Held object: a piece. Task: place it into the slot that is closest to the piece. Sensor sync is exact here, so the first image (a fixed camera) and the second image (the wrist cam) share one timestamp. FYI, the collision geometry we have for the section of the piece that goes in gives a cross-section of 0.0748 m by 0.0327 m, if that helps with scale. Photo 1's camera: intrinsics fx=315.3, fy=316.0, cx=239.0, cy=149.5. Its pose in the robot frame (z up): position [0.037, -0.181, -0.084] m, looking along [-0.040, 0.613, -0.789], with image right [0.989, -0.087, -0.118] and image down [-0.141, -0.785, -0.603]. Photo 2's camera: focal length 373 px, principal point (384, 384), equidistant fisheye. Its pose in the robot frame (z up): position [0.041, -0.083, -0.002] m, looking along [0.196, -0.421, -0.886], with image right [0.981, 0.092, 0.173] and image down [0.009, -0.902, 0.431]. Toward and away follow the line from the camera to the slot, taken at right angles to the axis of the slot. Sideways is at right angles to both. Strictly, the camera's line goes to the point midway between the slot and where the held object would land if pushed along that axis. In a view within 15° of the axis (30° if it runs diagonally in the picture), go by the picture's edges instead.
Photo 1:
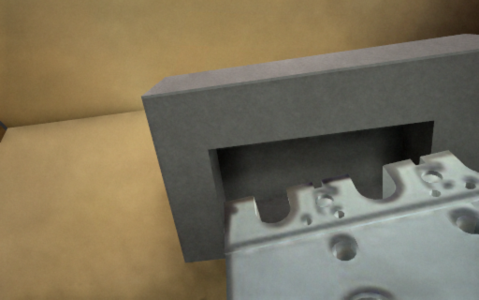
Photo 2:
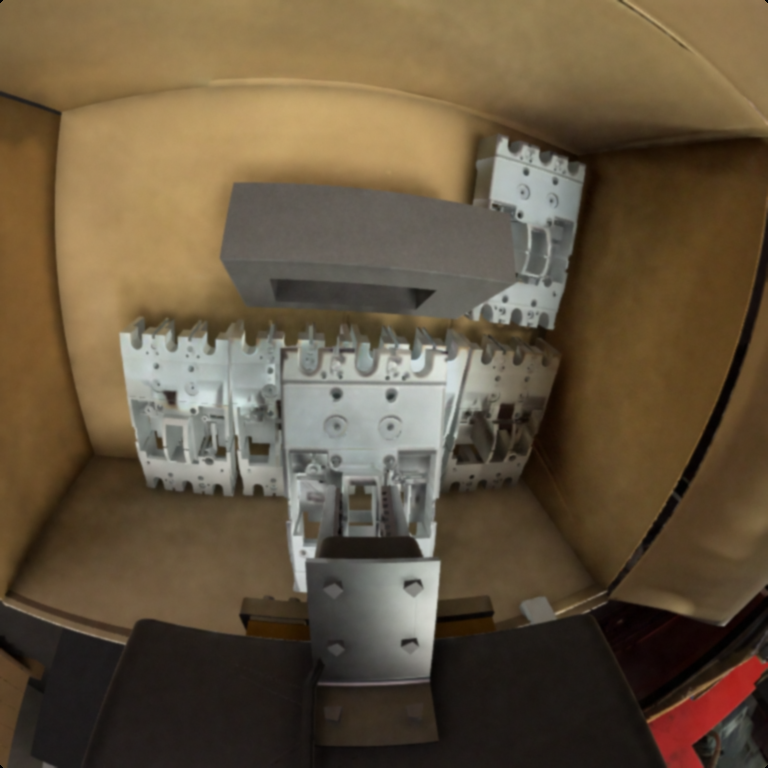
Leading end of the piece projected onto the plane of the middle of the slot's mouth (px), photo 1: (339, 170)
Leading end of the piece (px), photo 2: (363, 347)
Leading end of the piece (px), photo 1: (366, 213)
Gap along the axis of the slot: 27 mm
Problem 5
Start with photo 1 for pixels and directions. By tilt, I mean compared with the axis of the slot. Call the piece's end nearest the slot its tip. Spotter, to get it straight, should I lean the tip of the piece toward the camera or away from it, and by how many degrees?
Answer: Away from the camera, 12°
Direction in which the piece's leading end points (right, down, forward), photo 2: [0.03, -0.99, -0.13]
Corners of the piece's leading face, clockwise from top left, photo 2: (280, 347), (292, 345), (433, 348), (448, 351)
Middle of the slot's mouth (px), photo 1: (320, 181)
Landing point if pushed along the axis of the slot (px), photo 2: (365, 293)
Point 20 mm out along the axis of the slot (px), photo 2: (349, 333)
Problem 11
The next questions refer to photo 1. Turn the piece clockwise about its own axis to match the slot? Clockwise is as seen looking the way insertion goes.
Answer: Yes
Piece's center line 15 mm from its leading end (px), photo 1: (390, 257)
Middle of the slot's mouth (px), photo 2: (350, 294)
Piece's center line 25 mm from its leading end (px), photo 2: (362, 399)
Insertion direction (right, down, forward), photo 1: [0.00, -0.39, 0.92]
